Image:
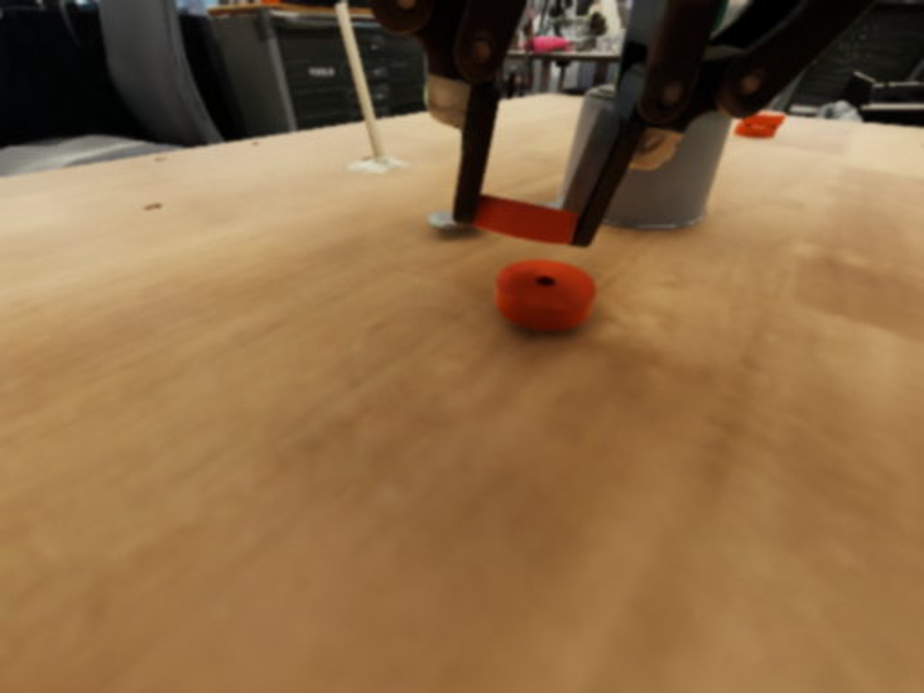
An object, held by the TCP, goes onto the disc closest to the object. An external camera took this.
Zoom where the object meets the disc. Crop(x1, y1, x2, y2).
crop(380, 110, 630, 360)
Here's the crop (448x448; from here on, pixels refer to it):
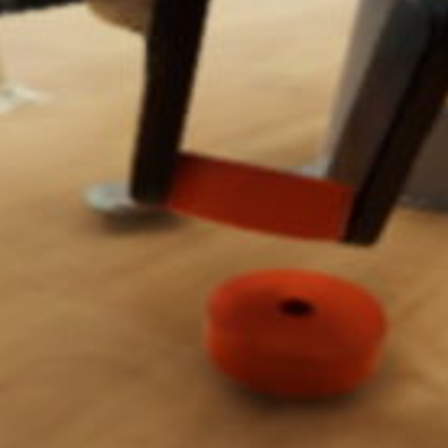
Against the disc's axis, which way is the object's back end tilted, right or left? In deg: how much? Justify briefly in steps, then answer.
Lower end at [246, 222]
10 mm back along its center line: [259, 167]
If it were straight, that would be at [251, 169]
The difference has a component of 6.7 px right
At about 5.54 px/mm, that's 6.7 / 5.54 = 1.2 mm
Its back end leans asin(1.2 / 10) = 7° that way, so its lower end points left
Final answer: 7° right
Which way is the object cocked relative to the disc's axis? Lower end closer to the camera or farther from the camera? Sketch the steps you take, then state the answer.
If it were straight, the object would be seen about 68° from end-on
It's seen about 86° from end-on
Its back end leans 86 - 68 = 18° farther from the camera, so its lower end points closer to the camera
Final answer: closer
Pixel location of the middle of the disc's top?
[296, 307]
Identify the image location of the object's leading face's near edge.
[245, 231]
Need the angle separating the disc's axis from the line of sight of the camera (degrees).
61
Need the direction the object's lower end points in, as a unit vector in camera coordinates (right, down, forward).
[-0.18, 0.91, 0.37]
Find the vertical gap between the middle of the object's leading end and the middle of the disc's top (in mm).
17.5
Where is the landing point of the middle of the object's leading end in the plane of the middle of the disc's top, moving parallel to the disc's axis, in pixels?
[238, 304]
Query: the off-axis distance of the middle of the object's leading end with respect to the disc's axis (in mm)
11.8
